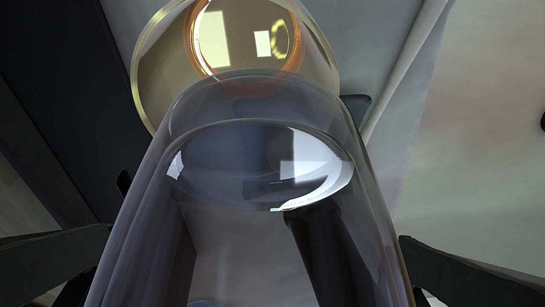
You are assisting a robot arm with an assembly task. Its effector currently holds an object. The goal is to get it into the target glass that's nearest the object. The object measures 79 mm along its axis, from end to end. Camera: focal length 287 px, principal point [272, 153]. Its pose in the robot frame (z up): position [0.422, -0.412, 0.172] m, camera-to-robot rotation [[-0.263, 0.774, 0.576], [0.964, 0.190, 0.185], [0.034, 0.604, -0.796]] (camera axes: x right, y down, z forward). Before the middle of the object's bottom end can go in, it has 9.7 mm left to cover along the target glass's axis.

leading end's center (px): [260, 138]
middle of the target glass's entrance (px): [237, 102]
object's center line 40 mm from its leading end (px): [256, 259]
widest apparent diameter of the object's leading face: 187 px
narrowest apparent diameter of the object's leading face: 118 px
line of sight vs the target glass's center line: 27 deg
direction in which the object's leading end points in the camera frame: [0.01, -0.82, 0.57]
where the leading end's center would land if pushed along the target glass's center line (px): [260, 123]
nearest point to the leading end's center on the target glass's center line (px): [235, 116]
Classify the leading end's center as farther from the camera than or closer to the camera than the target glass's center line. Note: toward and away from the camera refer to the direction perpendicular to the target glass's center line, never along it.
farther
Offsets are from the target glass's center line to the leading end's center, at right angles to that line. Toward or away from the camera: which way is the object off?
Away from the camera
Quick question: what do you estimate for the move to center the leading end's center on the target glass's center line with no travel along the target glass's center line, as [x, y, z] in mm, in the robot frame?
[-6.6, -10.0, 0.0]
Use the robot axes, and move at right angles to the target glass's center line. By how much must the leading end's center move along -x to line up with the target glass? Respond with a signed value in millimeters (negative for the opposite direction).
6.6
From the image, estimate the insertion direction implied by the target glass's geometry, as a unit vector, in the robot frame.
[0.00, 0.00, -1.00]
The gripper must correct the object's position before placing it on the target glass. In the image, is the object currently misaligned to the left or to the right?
To the right
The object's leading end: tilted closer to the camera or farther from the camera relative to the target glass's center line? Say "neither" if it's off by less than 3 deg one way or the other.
closer
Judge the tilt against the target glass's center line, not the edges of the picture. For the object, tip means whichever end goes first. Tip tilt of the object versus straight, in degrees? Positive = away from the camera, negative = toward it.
-18°
